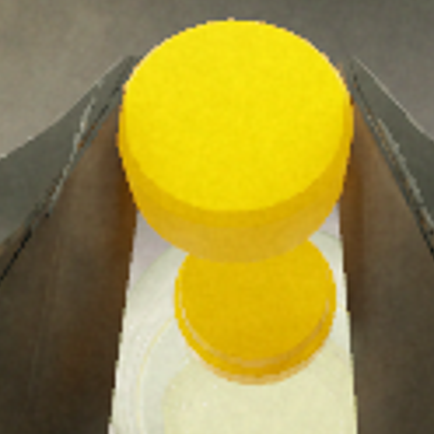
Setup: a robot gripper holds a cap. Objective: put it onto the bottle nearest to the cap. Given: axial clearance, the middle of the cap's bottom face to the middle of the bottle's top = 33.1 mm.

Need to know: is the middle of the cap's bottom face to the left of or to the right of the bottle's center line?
left
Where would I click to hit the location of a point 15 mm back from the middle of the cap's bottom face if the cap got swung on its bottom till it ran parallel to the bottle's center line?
(232, 117)
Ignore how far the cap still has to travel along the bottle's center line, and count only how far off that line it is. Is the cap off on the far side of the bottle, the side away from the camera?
Yes
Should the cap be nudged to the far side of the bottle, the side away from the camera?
No
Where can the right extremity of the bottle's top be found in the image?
(329, 280)
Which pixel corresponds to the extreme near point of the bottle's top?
(259, 359)
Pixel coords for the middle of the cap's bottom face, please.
(236, 162)
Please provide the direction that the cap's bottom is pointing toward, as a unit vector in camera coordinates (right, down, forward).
[0.02, 0.57, 0.82]
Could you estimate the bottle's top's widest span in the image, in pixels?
150 px
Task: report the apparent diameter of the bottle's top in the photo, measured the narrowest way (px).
140 px
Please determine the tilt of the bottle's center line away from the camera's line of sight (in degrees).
17 deg
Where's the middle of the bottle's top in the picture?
(254, 286)
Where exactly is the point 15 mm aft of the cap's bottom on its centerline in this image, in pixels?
(234, 113)
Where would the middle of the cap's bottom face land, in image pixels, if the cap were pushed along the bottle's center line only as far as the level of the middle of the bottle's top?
(242, 236)
